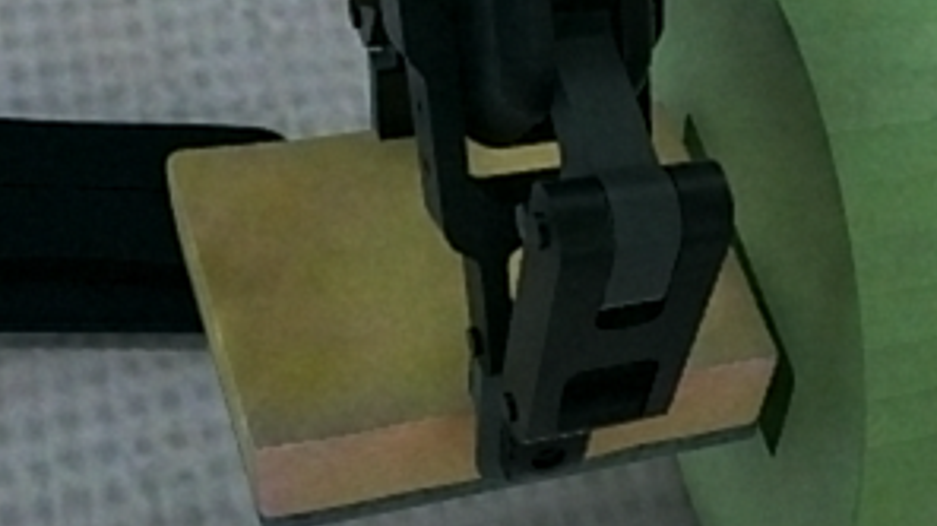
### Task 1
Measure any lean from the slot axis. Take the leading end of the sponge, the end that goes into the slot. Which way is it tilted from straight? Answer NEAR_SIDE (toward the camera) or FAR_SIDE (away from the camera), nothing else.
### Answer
FAR_SIDE
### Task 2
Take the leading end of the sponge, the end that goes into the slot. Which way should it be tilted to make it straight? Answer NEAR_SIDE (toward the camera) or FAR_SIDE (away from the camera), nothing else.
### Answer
NEAR_SIDE
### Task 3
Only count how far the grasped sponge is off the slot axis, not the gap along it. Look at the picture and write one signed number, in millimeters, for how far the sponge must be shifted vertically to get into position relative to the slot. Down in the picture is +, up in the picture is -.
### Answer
+4.2 mm
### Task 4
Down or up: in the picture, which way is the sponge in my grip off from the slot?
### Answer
up
